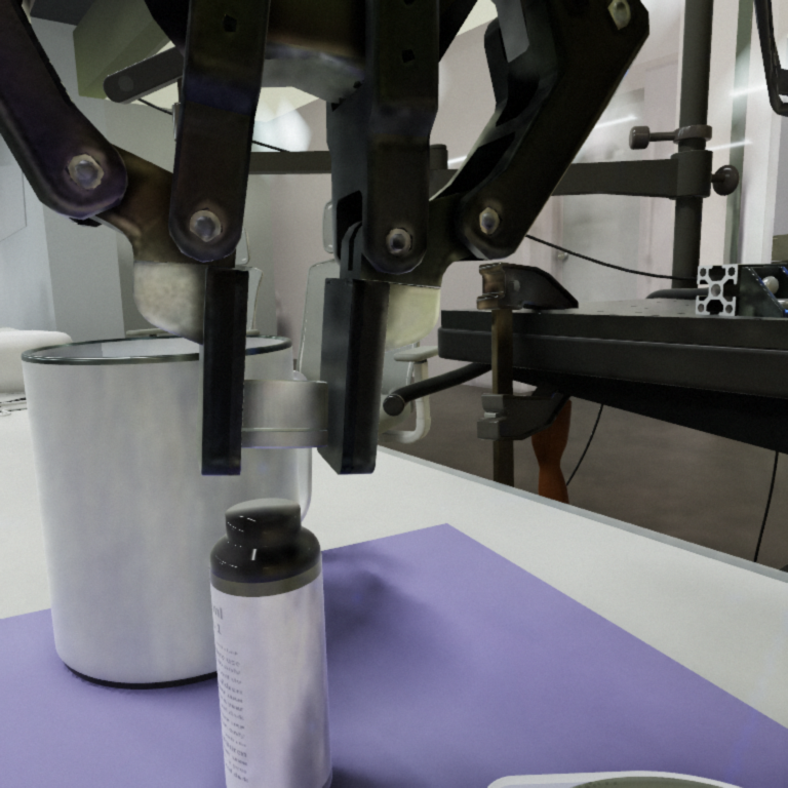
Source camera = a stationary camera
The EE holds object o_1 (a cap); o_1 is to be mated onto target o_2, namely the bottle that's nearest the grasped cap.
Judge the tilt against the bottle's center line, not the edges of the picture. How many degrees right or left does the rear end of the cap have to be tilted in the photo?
4° left.

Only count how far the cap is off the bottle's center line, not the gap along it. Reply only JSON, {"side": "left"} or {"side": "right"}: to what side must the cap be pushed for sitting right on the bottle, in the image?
{"side": "left"}

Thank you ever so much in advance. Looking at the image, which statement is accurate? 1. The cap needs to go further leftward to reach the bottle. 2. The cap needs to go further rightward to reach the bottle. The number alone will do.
1

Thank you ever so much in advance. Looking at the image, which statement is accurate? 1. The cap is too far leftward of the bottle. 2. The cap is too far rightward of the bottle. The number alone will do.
2

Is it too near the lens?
Yes

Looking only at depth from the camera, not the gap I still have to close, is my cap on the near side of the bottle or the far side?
It's on the near side.

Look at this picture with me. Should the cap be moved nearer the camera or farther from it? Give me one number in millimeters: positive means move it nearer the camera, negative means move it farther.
-2 mm

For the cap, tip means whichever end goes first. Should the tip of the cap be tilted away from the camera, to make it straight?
Yes

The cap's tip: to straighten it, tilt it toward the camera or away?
Away, by 10°.
